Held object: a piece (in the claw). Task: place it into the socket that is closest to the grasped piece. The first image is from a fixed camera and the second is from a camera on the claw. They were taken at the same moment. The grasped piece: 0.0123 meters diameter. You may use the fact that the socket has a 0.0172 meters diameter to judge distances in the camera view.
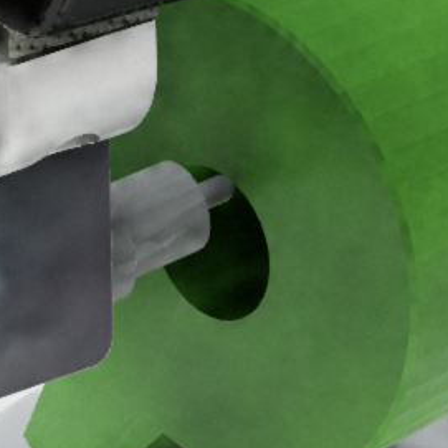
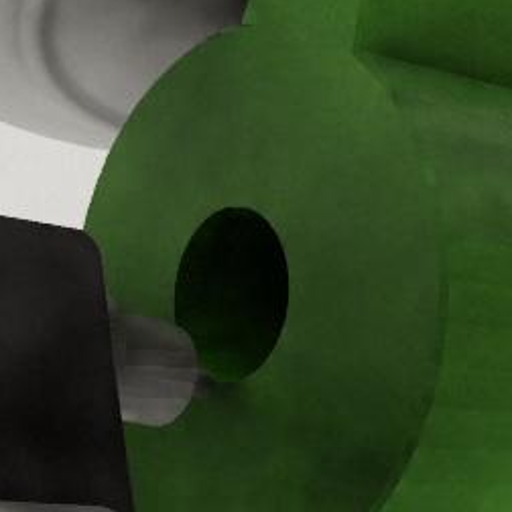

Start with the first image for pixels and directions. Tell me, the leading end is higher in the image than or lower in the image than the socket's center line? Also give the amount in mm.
higher, 4.7 mm
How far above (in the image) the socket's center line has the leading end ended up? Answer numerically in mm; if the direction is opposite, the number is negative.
4.7
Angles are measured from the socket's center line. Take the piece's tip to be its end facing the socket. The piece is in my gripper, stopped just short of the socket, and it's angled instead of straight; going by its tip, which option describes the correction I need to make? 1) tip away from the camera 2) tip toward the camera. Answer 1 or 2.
1
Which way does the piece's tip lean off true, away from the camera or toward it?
Toward
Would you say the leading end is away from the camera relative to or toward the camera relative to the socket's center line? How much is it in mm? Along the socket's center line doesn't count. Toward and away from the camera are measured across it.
toward, 7.7 mm
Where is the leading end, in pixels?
[231, 184]
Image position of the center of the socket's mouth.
[209, 243]
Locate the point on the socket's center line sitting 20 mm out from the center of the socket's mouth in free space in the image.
[67, 304]
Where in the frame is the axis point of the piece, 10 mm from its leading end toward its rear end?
[153, 217]
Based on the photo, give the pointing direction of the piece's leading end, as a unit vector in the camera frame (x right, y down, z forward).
[0.84, -0.38, 0.39]
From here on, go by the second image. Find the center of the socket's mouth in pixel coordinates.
[229, 293]
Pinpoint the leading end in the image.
[210, 386]
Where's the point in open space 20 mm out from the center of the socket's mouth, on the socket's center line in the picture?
[60, 273]
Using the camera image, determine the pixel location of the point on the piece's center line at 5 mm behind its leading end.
[173, 377]
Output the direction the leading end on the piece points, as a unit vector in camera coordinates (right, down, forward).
[0.73, 0.30, 0.61]
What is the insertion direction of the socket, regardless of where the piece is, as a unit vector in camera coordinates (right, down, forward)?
[0.80, 0.17, 0.58]
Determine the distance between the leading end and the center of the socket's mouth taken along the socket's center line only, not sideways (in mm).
0.8 mm
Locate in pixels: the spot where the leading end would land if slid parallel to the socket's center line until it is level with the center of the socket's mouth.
[216, 386]
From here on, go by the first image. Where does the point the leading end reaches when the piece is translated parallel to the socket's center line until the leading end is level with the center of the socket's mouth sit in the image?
[237, 181]
